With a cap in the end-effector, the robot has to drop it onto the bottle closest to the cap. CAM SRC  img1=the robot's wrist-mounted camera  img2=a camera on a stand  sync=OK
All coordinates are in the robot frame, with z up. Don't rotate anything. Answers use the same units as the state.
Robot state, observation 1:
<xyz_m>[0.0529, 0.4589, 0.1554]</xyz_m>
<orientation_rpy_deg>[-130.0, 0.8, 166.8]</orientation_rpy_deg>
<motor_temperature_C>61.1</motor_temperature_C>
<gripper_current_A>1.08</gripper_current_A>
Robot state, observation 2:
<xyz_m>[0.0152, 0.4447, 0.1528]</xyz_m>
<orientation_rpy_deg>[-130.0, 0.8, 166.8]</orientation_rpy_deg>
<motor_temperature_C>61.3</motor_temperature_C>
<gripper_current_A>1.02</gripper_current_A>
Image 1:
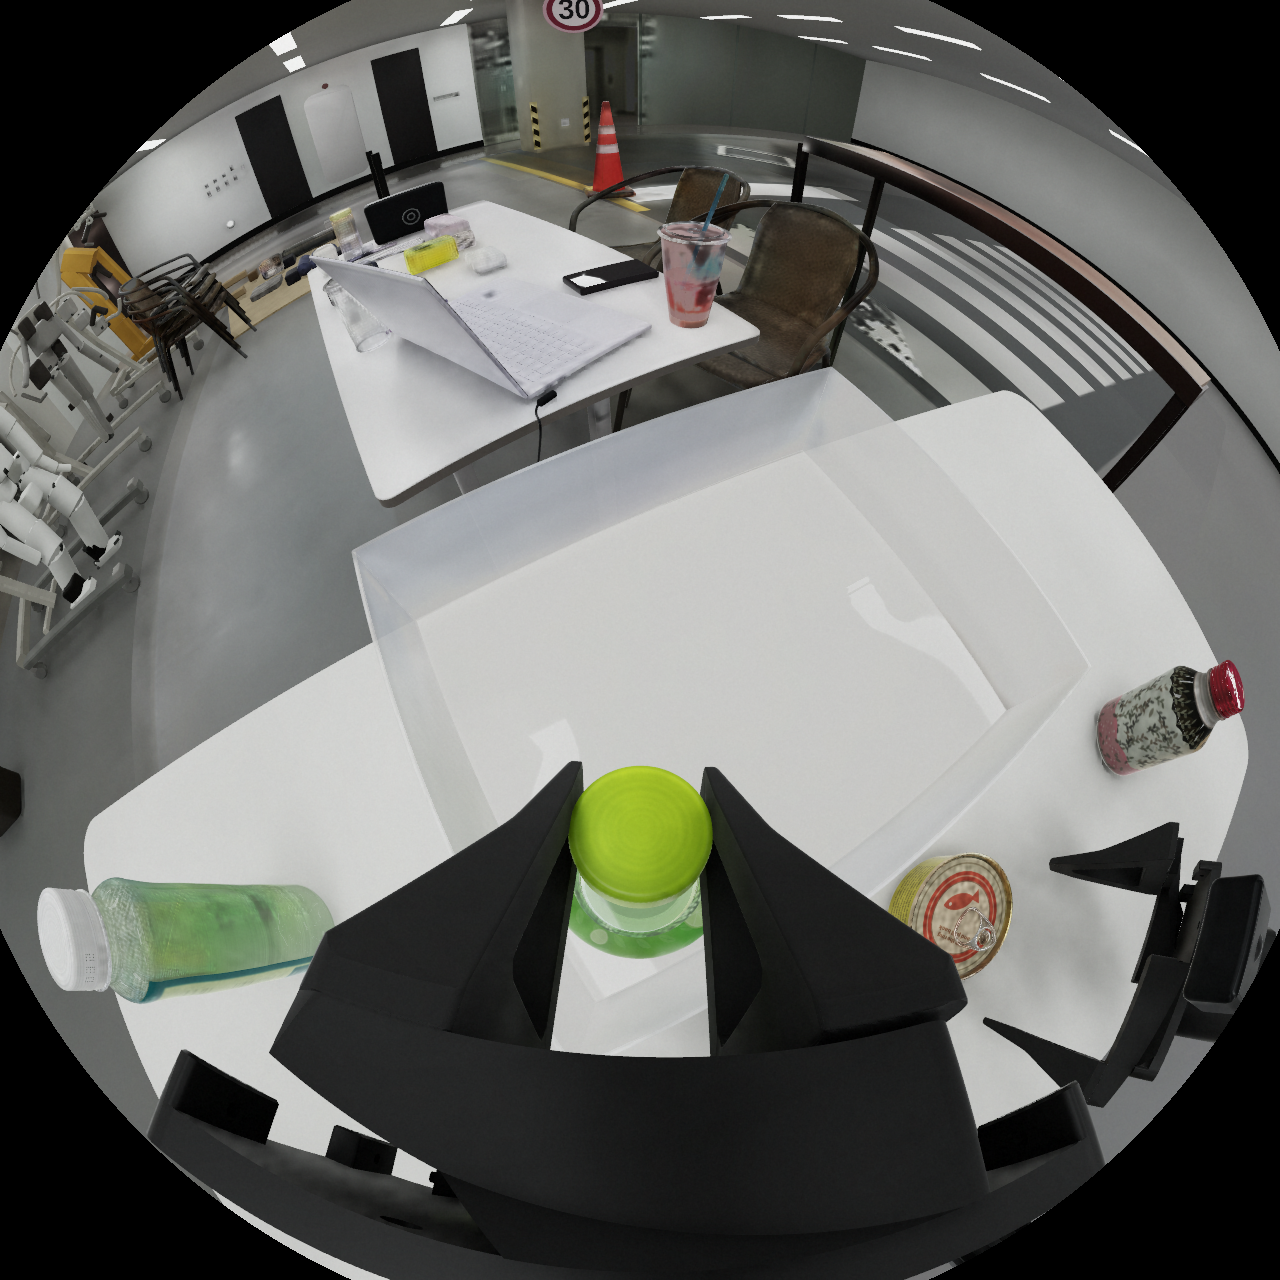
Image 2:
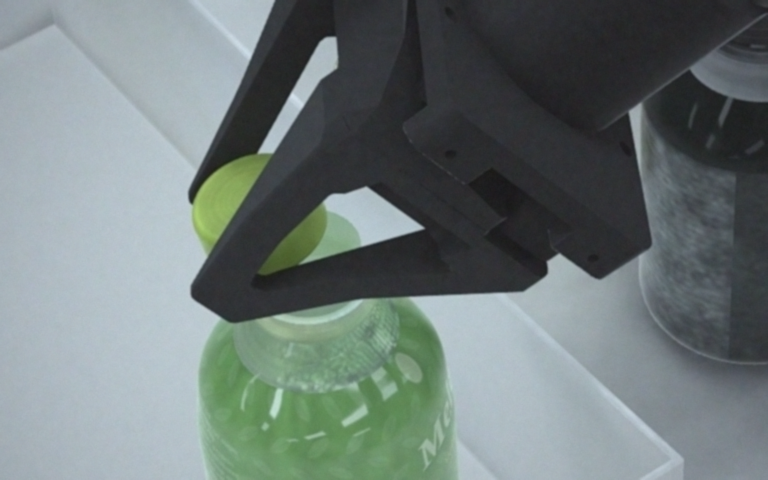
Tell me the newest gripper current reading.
1.02 A
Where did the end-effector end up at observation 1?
[0.0529, 0.4589, 0.1554]
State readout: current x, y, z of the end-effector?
[0.0152, 0.4447, 0.1528]
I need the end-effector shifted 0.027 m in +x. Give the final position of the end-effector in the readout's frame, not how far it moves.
[0.0422, 0.4447, 0.1528]
